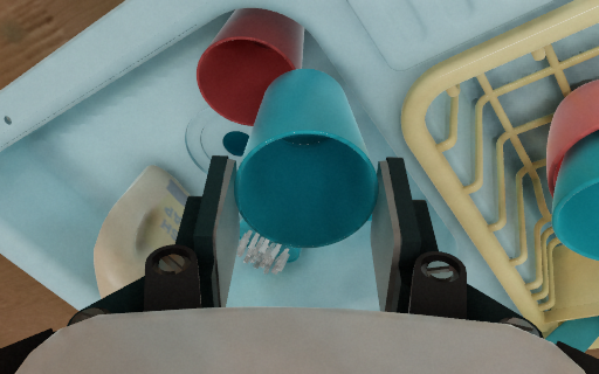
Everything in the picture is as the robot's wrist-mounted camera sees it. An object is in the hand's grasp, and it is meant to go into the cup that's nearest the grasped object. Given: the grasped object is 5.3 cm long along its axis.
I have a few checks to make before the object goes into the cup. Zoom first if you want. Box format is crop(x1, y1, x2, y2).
crop(130, 0, 490, 360)
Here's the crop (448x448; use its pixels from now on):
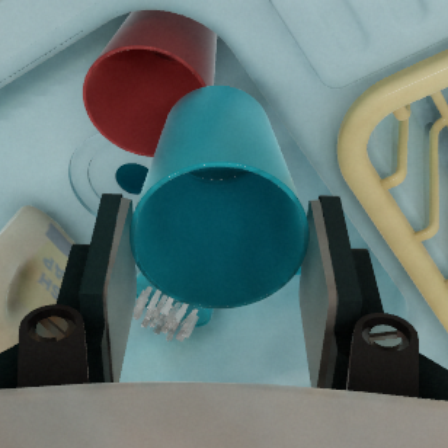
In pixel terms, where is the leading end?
(217, 134)
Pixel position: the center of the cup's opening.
(146, 105)
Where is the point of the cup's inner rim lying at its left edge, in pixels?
(86, 86)
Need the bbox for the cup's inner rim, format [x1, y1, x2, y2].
[86, 49, 207, 154]
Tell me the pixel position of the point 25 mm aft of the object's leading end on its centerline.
(218, 178)
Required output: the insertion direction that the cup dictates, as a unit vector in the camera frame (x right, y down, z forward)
[0.14, -0.68, 0.72]
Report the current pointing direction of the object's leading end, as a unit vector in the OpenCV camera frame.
[0.00, -0.57, 0.82]
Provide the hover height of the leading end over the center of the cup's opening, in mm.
18
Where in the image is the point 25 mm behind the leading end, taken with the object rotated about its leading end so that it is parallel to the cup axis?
(204, 189)
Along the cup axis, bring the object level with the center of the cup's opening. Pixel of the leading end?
(225, 100)
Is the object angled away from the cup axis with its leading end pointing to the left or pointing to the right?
Left
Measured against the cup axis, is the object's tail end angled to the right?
Yes
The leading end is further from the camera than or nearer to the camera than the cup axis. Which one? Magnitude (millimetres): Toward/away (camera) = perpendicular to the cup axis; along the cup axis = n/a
11 mm nearer
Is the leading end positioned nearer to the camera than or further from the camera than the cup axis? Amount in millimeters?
11 mm nearer
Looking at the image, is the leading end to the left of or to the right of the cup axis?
Right
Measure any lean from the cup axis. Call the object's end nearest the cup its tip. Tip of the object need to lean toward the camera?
Yes
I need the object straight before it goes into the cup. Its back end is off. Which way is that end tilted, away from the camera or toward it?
Toward the camera.
